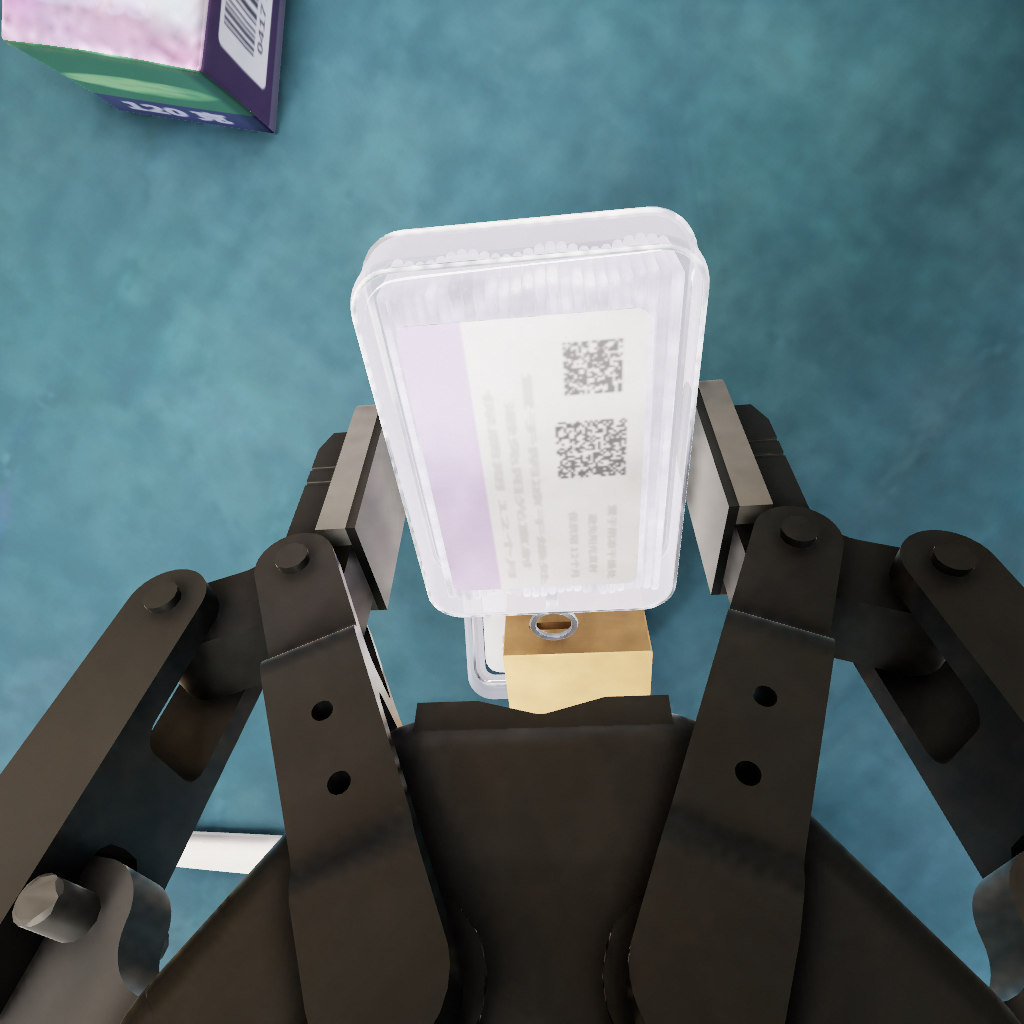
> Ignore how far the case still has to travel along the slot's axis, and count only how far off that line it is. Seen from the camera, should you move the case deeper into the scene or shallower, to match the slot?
Deeper
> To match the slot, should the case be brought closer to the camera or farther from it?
Farther
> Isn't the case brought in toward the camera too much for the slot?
Yes
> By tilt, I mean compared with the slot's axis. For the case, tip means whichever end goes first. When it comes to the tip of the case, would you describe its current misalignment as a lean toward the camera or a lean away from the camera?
Away
